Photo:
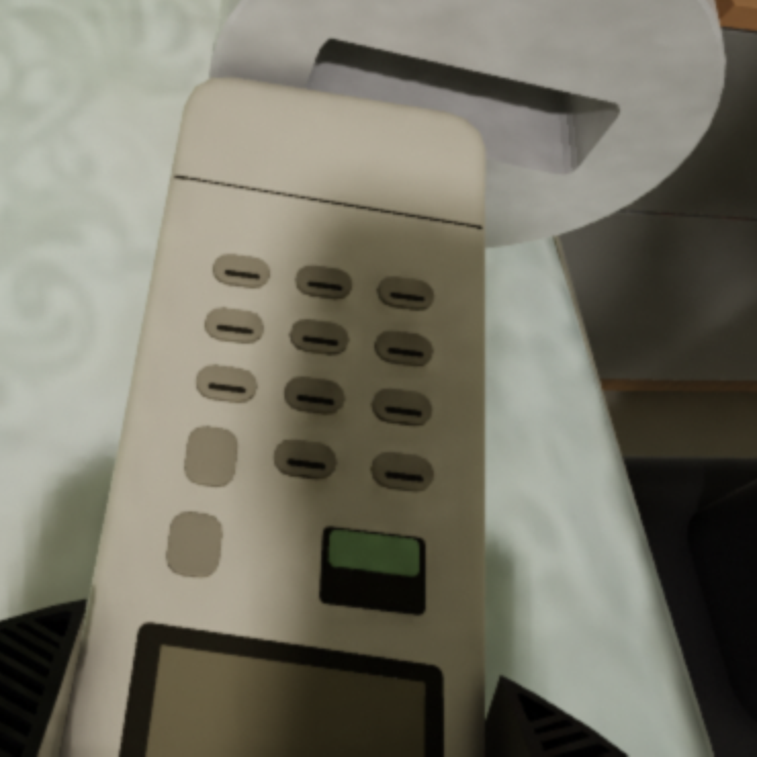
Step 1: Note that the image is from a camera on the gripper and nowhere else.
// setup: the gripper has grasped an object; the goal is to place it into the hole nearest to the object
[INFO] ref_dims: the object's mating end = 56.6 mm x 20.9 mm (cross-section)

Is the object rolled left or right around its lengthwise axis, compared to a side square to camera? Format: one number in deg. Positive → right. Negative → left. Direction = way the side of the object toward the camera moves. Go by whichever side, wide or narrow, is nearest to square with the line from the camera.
6.4
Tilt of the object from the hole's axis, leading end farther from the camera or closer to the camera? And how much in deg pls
Closer, 0.7°
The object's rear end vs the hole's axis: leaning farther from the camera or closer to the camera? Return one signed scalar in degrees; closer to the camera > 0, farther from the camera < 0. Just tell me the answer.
-0.7
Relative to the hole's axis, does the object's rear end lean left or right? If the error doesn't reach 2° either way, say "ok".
ok
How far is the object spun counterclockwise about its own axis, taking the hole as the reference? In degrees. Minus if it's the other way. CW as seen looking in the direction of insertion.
6.1
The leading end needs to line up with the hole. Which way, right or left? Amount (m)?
Right, 0.0238 m
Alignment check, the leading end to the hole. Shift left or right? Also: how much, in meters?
Right, 0.0238 m
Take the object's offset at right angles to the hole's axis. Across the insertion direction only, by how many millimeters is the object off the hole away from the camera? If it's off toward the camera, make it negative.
+1.4 mm
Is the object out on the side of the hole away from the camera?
Yes
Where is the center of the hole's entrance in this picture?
(455, 111)
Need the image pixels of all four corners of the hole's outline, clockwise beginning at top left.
(324, 36), (626, 105), (570, 177), (293, 117)
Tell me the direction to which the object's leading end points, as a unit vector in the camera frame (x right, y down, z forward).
[0.11, -0.84, 0.53]
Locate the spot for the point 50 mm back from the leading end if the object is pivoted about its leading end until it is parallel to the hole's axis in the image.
(315, 345)
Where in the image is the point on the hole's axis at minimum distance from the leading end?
(455, 118)
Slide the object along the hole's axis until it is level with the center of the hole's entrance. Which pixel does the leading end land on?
(331, 115)
